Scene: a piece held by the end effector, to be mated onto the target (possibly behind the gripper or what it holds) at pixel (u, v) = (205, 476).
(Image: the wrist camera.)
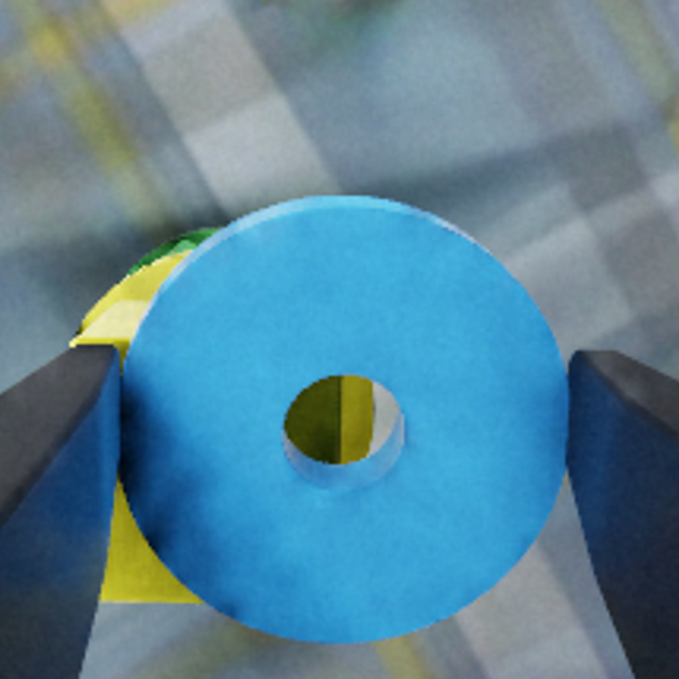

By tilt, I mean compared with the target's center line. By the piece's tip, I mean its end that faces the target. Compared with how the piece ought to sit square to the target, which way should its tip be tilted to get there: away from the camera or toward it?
Away from the camera
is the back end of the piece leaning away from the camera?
yes
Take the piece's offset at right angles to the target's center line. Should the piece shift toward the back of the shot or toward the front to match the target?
Toward the back
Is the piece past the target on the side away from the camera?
No
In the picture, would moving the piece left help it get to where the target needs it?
Yes
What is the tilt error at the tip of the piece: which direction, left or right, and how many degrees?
Left, 3.2°
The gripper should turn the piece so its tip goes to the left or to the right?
So the tip goes to the right.
